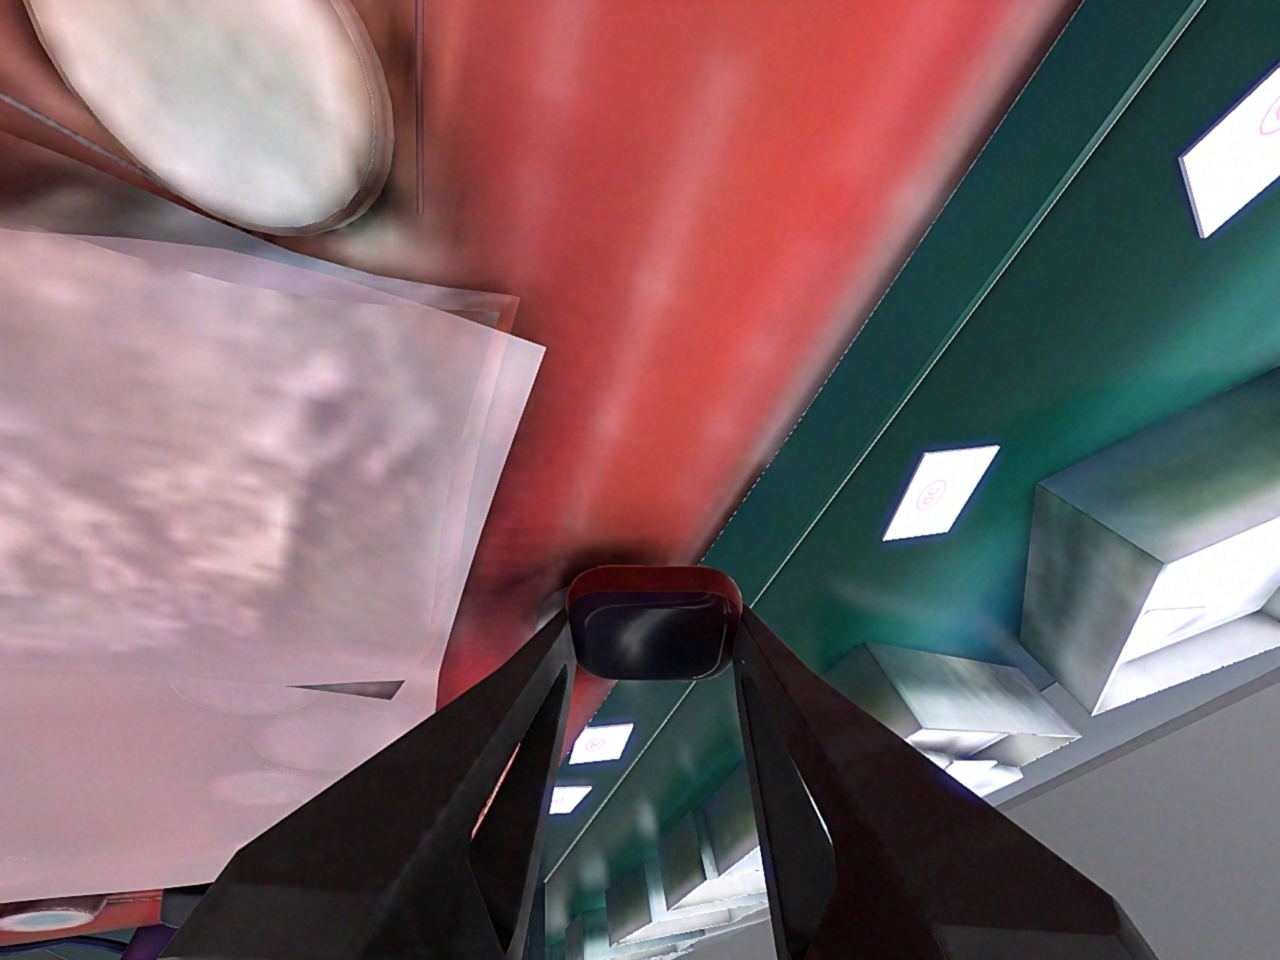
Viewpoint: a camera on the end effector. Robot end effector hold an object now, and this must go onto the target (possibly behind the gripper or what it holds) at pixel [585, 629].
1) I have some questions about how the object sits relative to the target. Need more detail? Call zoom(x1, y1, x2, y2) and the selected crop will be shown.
zoom(480, 370, 910, 800)
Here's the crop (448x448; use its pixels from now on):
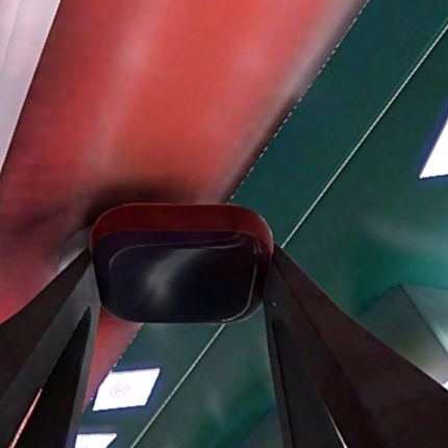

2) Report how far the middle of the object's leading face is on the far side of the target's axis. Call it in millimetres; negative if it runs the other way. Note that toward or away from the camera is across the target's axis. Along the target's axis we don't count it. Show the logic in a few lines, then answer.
Leading end at (180, 246), target at (109, 270)
Gap along the axis ≈ 7.4 mm
Pushed straight on, it lands at (175, 224)
Its miss has a component of 33.0 px closer to the camera
Scale that way ≈ 2.14 px/mm
Offset = 33.0 / 2.14 = 15.4 mm
Answer: -15.4

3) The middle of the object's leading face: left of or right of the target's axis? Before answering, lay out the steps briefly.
Leading end at (180, 246), target at (109, 270)
Gap along the axis ≈ 7.4 mm
Pushed straight on, it lands at (175, 224)
Its miss has a component of 71.9 px right
Scale that way ≈ 3.51 px/mm
Offset = 71.9 / 3.51 = 20.5 mm
Answer: Right

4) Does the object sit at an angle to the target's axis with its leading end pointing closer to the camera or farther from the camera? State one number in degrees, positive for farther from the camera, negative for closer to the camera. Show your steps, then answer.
If it were straight, the object would be seen about 55° from end-on
It's seen about 53° from end-on
Its tail end leans 55 - 53 = 2° closer to the camera, so its leading end points farther from the camera
Answer: 2

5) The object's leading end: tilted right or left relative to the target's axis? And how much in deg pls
11 degrees right

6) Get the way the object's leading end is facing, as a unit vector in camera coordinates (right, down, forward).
[0.02, -0.58, 0.81]
